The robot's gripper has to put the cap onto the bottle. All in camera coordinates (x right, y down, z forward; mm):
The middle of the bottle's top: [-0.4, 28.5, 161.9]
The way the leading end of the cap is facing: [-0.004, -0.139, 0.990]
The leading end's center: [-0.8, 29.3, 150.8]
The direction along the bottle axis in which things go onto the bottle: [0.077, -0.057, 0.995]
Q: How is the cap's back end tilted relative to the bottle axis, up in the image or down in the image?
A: down
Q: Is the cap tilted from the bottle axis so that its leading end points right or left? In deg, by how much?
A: left, 5 degrees
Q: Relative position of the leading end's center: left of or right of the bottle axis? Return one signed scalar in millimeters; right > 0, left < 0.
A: 0
